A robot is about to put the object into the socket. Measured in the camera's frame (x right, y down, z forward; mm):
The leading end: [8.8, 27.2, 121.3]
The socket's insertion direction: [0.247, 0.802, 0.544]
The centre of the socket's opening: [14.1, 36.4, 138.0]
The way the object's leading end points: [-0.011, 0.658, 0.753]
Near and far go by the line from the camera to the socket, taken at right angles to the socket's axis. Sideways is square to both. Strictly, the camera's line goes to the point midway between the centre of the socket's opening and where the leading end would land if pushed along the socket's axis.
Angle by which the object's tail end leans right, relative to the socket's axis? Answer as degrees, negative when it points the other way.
12.0
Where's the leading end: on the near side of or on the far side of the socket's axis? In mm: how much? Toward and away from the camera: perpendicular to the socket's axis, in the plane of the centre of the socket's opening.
8.4 mm to the near side
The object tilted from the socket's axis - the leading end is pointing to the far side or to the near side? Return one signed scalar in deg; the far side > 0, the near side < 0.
17.2
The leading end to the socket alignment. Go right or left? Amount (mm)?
2.2 mm right
